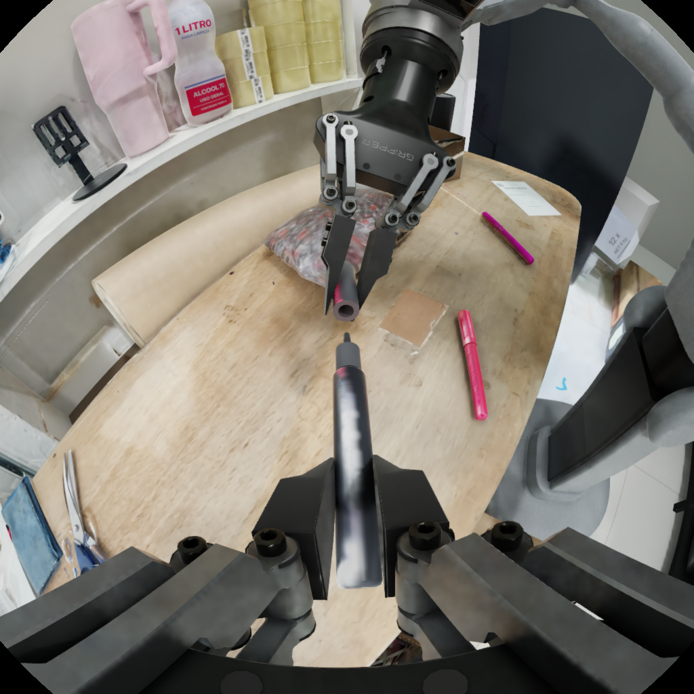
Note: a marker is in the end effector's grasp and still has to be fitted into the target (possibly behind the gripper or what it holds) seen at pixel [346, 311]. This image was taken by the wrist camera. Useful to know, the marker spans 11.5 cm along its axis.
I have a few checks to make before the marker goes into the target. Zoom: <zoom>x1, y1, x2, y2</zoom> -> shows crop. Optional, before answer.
<zoom>290, 290, 400, 400</zoom>
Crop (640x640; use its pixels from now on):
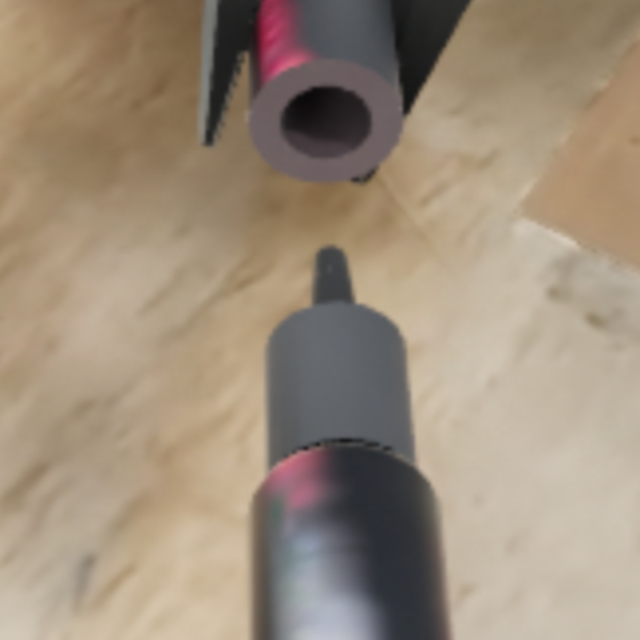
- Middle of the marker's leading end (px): [330, 256]
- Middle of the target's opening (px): [326, 122]
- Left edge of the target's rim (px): [280, 125]
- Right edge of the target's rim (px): [372, 120]
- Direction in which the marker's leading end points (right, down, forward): [-0.03, -0.68, 0.73]
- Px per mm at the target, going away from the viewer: 8.1
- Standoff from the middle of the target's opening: 25.1 mm
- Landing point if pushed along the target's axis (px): [321, 85]
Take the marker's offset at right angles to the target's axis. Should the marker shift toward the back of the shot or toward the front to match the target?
Toward the back
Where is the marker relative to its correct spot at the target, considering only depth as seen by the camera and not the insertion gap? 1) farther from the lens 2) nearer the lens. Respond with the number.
2
